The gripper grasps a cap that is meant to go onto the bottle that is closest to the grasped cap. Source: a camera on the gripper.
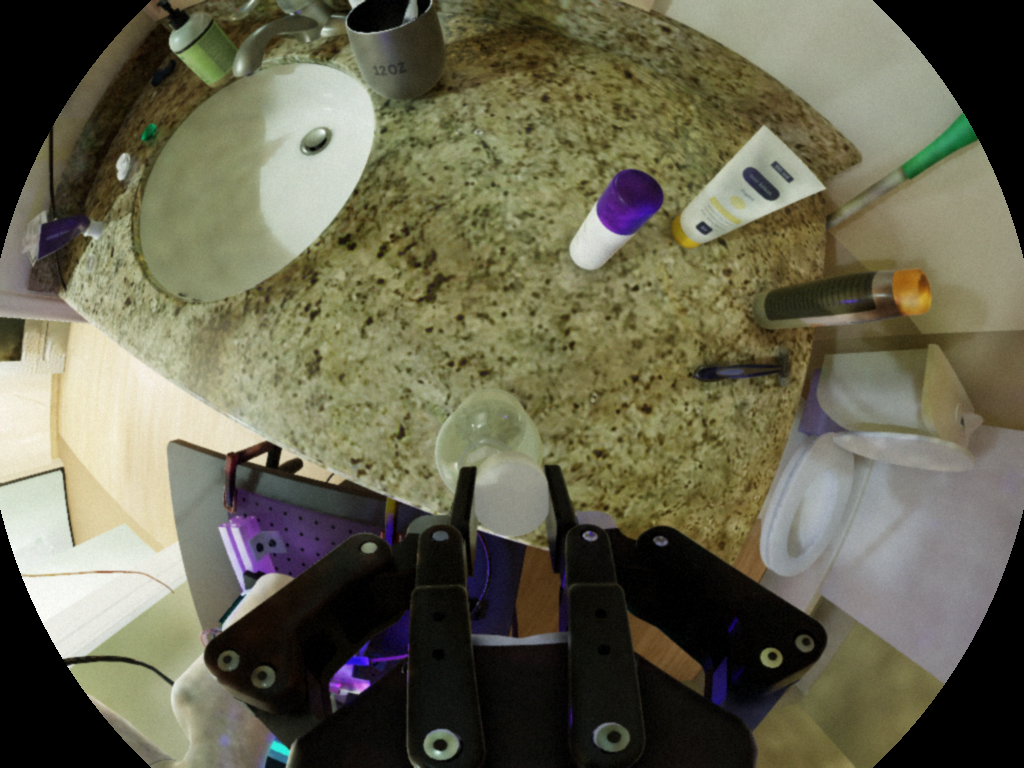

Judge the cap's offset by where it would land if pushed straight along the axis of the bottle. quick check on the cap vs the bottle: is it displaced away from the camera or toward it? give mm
toward the camera, 2 mm
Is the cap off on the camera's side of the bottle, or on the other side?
the camera's side
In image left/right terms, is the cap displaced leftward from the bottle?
No
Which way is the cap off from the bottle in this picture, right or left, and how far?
Right, 9 mm
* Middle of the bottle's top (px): (487, 479)
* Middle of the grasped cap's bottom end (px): (510, 485)
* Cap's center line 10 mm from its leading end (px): (511, 494)
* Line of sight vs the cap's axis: 17.2°
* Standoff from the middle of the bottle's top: 0.015 m
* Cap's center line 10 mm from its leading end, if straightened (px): (511, 494)
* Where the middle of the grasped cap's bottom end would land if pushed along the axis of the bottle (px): (508, 474)
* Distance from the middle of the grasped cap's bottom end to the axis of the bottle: 0.010 m
